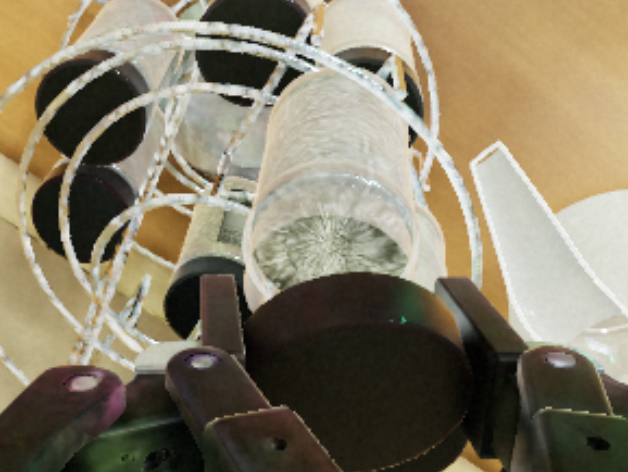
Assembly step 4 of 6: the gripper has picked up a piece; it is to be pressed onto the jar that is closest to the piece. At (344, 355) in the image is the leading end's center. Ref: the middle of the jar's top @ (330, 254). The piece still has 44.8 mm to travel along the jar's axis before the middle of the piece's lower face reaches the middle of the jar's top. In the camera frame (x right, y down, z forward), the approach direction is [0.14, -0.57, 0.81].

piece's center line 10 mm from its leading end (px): (351, 394)
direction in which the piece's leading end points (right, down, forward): [-0.03, -0.66, 0.75]
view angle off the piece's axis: 48°
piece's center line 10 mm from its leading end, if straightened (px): (343, 390)
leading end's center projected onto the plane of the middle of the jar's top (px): (347, 235)
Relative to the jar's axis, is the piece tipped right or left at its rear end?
right
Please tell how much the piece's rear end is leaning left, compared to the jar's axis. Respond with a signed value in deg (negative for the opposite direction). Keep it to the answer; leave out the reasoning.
-9
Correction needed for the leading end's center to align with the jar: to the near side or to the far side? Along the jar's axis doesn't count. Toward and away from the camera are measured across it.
far side
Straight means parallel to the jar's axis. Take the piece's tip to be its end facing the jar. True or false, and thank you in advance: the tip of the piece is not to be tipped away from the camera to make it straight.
False
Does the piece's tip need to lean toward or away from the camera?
It needs to lean away from the camera.
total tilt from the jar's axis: 12°
